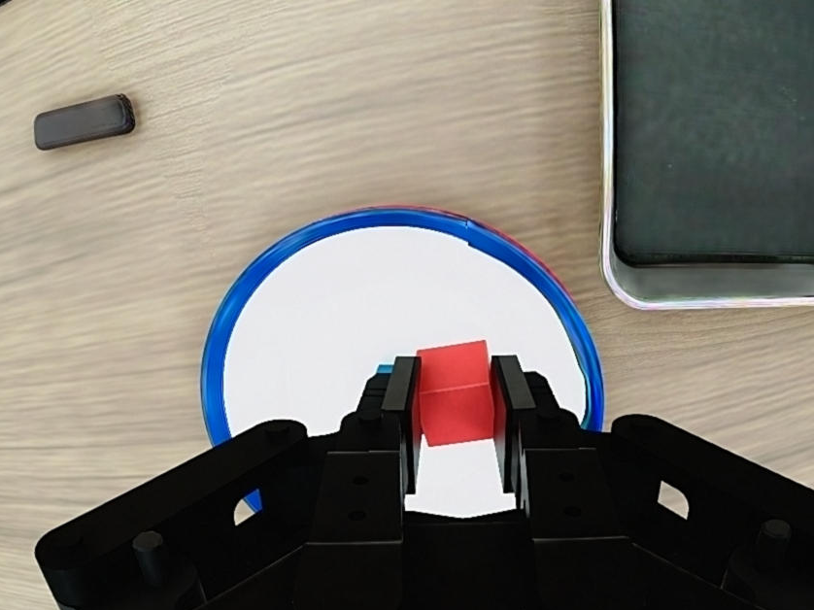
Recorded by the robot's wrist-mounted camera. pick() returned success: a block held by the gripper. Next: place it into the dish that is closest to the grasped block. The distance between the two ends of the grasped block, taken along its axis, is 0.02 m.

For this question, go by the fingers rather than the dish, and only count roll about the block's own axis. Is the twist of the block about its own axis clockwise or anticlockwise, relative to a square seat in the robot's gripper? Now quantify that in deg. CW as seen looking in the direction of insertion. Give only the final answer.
10 deg anticlockwise
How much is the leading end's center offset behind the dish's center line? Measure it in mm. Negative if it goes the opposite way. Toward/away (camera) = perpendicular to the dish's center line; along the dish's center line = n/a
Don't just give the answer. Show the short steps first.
Leading end at (457, 371), dish at (396, 421)
Gap along the axis ≈ 17.7 mm
Pushed straight in, it lands at (456, 352)
Its miss has a component of 76.7 px toward the viewer
Scale that way ≈ 2.76 px/mm
Offset = 76.7 / 2.76 = 27.8 mm
=> -27.8
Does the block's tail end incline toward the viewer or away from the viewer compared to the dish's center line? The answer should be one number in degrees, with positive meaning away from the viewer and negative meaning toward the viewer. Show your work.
Leading end at (457, 371)
20 mm back along its center line: (457, 416)
If it were straight, that would be at (457, 398)
The difference has a component of 18.9 px away from the viewer
At about 3.43 px/mm, that's 18.9 / 3.43 = 5.5 mm
Its tail end leans asin(5.5 / 20) = 16° that way, so its leading end points toward the viewer
=> 16
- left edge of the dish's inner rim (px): (205, 388)
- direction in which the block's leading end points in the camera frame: [-0.02, -0.45, 0.89]
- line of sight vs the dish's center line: 27 deg
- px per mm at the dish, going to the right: 2.9
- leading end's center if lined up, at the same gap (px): (390, 445)
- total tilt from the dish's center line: 16 deg
